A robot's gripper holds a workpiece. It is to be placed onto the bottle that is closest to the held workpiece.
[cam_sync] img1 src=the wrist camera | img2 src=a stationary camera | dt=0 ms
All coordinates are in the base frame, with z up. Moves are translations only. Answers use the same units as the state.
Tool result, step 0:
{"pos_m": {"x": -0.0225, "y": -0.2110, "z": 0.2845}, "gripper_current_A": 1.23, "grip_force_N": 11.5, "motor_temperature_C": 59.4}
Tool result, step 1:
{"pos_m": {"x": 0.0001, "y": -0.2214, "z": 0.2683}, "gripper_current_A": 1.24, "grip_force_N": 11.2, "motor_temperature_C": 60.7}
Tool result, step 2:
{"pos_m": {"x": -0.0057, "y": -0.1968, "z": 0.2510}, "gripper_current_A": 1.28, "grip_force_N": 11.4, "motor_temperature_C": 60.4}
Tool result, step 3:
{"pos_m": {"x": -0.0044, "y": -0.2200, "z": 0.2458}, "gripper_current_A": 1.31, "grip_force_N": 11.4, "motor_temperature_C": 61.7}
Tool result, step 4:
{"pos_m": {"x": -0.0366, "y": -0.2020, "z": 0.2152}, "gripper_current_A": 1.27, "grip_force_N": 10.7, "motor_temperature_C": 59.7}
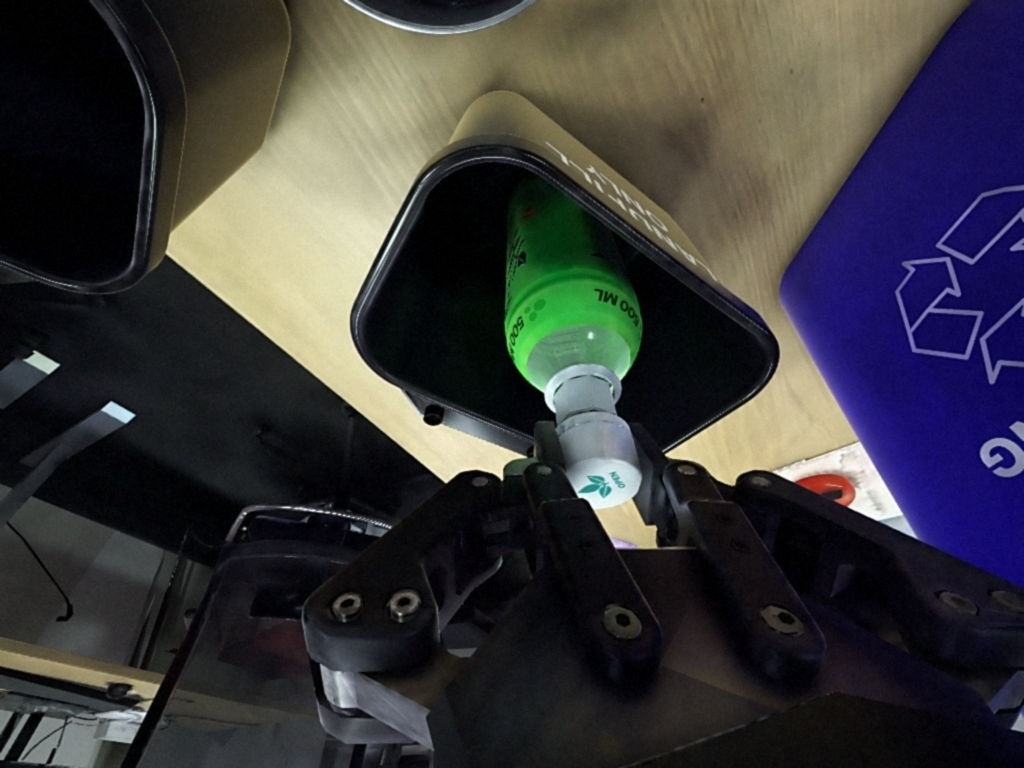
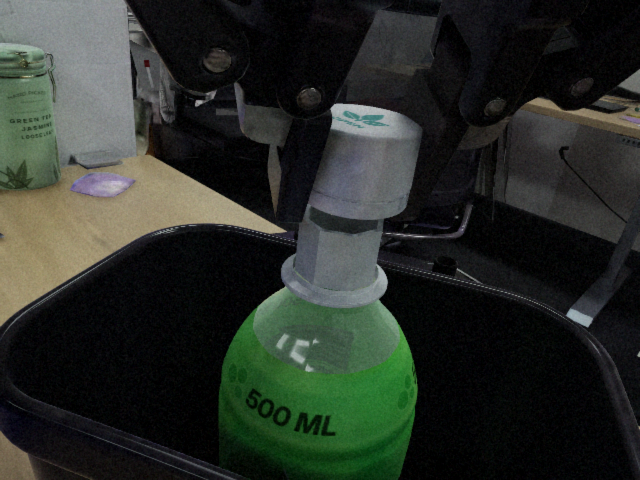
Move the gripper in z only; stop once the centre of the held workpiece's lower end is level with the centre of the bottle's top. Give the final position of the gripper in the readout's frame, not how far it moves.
{"x": -0.0366, "y": -0.2020, "z": 0.2075}
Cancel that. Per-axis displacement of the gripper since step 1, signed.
{"x": -0.0367, "y": 0.0194, "z": -0.0531}
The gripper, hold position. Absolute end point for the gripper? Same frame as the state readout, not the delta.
{"x": -0.0366, "y": -0.2020, "z": 0.2152}
